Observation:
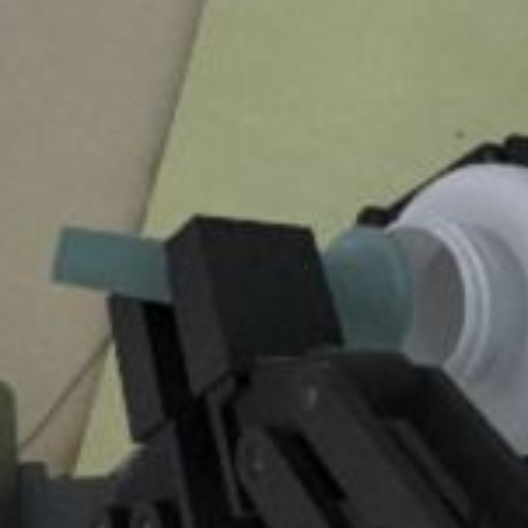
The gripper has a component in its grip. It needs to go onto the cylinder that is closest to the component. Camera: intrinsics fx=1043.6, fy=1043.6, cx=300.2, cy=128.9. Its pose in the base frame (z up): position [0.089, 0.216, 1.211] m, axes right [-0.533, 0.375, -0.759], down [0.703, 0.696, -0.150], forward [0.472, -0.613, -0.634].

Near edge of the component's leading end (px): (413, 305)
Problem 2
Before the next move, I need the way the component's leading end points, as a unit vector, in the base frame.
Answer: [0.01, 0.09, -1.00]
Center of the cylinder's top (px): (406, 303)
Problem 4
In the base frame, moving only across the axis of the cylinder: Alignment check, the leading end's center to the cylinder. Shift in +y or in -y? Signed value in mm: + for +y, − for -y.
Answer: +4.6
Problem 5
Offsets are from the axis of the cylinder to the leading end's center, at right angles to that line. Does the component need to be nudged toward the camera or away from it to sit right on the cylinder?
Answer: Toward it
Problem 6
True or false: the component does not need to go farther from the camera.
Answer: True
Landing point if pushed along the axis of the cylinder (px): (368, 303)
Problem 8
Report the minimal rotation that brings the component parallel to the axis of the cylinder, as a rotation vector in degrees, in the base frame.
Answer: [-5, 0, 0]
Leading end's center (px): (360, 302)
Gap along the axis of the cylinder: 1.6 mm
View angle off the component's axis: 50°
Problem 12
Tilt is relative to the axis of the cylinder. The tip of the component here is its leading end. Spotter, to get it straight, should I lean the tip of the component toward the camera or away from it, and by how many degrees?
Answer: Away from the camera, 3°
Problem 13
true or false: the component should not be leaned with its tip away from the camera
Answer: false
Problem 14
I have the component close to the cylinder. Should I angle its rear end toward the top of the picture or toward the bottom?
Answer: Bottom
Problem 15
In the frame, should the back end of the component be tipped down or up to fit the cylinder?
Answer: down
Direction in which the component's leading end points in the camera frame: [0.79, 0.22, 0.58]
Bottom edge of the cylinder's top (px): (402, 392)
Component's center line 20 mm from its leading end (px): (244, 283)
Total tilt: 5°
